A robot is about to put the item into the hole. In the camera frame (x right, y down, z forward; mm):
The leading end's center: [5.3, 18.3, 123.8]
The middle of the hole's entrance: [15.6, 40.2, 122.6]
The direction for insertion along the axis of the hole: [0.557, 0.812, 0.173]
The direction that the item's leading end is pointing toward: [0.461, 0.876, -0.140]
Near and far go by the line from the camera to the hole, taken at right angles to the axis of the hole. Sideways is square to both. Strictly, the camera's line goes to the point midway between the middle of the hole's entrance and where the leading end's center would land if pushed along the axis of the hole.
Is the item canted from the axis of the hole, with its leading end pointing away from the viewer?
no
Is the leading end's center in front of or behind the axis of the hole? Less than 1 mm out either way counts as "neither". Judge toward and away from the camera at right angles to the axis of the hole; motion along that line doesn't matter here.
behind
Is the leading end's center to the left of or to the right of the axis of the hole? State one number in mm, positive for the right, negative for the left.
4.2
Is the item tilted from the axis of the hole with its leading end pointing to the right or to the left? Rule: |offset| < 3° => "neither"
left
